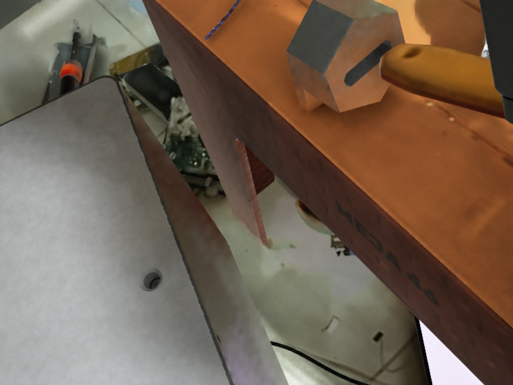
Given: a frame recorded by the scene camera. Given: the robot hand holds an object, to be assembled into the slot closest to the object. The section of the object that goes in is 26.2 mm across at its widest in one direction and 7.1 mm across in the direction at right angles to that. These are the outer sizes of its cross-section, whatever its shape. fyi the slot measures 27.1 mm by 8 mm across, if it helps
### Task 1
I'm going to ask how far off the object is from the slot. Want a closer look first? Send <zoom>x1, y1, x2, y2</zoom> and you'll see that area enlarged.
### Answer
<zoom>273, 0, 513, 240</zoom>
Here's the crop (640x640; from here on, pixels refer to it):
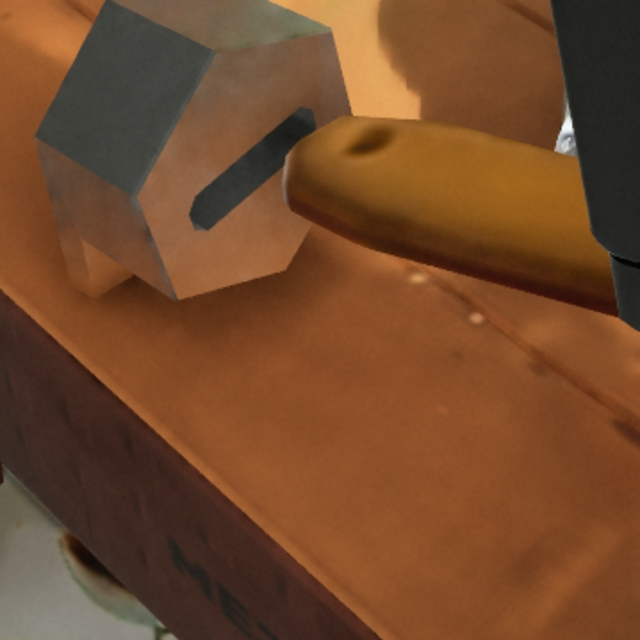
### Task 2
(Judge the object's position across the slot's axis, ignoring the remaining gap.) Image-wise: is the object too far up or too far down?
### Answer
Too far up
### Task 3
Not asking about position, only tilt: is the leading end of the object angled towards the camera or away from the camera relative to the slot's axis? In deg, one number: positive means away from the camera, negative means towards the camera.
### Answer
-4
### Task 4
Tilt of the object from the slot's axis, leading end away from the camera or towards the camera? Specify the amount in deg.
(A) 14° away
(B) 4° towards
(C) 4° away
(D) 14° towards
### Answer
B
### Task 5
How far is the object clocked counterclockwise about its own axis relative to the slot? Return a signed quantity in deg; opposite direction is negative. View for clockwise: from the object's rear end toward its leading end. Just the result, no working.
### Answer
-10
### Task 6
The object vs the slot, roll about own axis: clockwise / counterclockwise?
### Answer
Clockwise
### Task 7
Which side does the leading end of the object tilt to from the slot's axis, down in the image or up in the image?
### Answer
Down
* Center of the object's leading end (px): [301, 148]
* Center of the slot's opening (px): [253, 169]
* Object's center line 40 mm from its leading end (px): [525, 220]
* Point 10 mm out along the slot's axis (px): [295, 192]
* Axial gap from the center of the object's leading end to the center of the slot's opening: 6.6 mm
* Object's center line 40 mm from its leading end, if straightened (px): [497, 250]
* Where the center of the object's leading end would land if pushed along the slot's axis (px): [272, 134]
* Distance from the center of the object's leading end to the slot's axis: 6.2 mm
